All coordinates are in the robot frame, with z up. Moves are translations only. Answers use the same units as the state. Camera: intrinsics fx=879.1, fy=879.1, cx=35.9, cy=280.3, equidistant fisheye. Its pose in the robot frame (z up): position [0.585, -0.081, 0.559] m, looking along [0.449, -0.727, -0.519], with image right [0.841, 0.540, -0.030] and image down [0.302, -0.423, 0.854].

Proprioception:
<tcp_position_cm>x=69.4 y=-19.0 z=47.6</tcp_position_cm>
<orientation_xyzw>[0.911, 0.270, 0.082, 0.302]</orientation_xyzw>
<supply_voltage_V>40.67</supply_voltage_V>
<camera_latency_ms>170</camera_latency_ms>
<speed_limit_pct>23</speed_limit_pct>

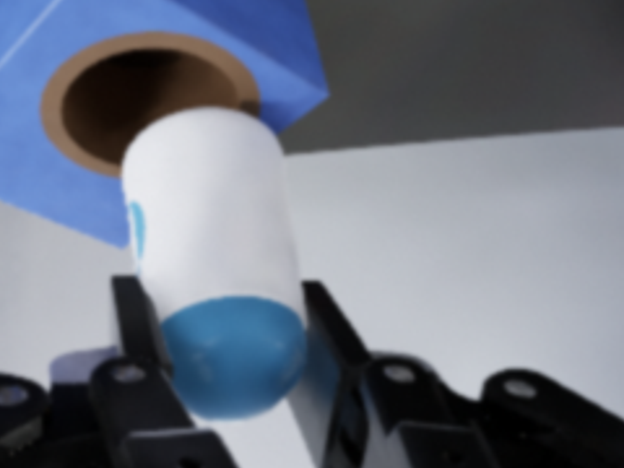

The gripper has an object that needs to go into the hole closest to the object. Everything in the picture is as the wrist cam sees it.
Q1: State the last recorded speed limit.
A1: 23%

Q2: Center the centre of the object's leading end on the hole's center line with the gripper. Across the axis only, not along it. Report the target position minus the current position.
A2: x=-1.6 y=0.2 z=0.0

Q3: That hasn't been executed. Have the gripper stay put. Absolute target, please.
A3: x=69.4 y=-19.0 z=47.6
